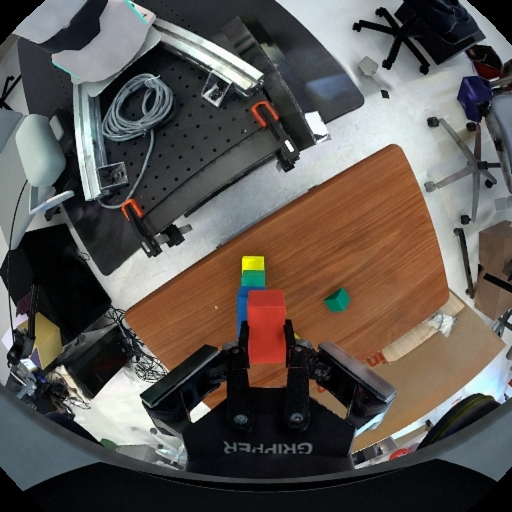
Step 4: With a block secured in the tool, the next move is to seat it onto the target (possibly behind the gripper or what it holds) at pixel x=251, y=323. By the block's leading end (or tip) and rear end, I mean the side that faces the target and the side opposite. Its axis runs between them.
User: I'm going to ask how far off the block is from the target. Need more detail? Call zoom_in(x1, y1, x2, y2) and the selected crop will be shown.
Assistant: zoom_in(190, 220, 350, 380)
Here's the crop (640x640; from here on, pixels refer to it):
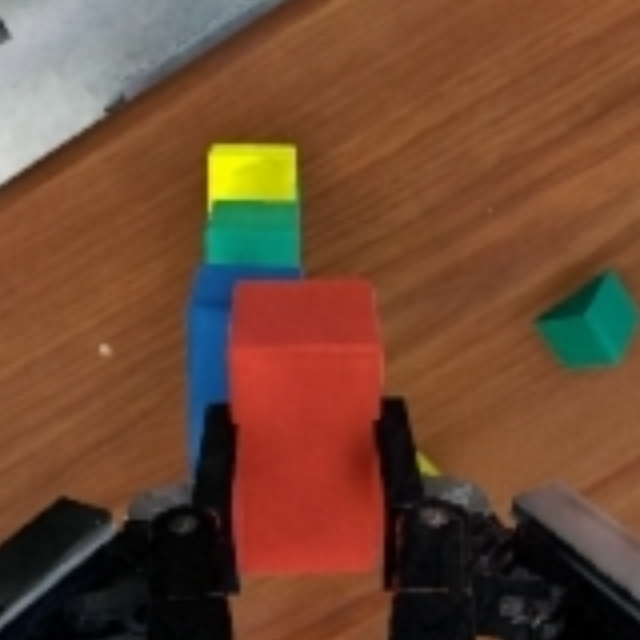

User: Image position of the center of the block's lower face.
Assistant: (304, 393)

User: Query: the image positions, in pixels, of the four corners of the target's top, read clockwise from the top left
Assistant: (185, 307), (305, 310), (297, 509), (190, 505)

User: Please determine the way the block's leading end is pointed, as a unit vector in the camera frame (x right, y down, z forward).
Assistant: [0.03, -0.32, 0.95]

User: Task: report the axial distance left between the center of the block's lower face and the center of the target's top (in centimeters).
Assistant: 1.77

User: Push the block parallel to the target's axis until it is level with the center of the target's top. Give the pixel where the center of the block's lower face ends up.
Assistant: (303, 357)

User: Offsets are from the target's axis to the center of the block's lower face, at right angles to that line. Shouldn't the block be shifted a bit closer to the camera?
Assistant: No

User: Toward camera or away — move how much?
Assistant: 17.7 mm away from the camera.

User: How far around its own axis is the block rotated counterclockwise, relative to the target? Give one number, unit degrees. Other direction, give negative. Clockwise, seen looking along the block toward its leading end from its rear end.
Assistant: 3

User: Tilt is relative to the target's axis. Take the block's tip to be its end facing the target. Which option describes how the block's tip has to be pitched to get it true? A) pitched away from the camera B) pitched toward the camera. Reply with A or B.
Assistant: A

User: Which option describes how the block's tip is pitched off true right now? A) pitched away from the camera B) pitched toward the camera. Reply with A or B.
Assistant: B

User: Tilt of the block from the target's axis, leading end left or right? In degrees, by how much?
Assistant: 0°
